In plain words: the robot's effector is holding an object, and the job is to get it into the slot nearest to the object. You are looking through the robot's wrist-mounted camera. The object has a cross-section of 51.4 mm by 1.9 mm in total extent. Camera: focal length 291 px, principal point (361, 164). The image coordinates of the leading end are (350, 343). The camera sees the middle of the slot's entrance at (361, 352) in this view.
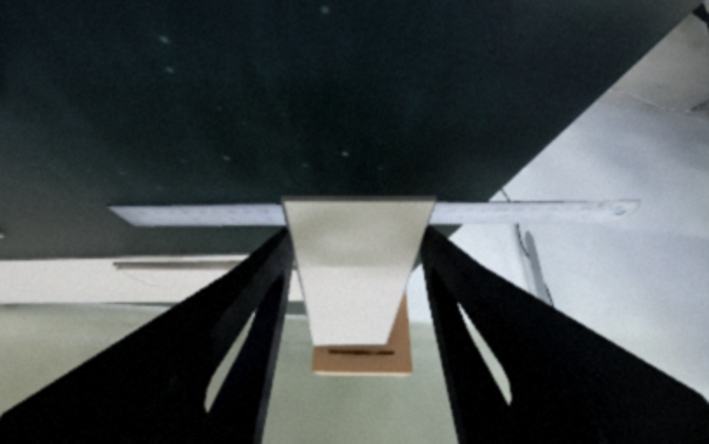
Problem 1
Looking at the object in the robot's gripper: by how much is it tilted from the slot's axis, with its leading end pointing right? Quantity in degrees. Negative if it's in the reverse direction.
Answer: -3
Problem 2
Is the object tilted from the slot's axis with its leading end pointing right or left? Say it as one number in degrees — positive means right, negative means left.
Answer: -3
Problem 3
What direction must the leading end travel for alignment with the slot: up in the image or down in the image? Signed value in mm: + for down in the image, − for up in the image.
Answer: 3
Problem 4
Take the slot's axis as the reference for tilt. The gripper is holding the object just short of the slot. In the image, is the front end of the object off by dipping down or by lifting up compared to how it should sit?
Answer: down
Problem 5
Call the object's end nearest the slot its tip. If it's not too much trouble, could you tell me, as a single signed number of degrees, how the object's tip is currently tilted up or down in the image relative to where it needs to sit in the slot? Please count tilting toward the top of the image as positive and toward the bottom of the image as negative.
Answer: -8°
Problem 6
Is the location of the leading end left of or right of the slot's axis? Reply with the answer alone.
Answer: left
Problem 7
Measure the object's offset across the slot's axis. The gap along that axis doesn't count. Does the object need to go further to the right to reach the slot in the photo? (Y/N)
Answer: Y
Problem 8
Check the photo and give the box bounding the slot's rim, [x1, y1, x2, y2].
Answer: [328, 349, 394, 354]
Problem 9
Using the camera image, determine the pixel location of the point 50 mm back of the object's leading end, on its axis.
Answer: (351, 318)
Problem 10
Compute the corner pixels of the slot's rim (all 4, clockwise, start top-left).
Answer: (328, 349), (394, 350), (394, 354), (328, 353)
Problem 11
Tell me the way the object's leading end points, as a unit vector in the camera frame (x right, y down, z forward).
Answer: [-0.05, 0.72, 0.69]
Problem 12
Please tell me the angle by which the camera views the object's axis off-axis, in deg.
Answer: 15°
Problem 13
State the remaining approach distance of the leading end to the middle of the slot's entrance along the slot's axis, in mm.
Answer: Unclear when looking along the axis: probably 18 to 47 mm. A look from the side would settle it.
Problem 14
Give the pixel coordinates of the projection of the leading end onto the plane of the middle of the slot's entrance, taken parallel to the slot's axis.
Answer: (351, 348)
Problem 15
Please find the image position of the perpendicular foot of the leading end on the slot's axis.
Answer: (360, 347)
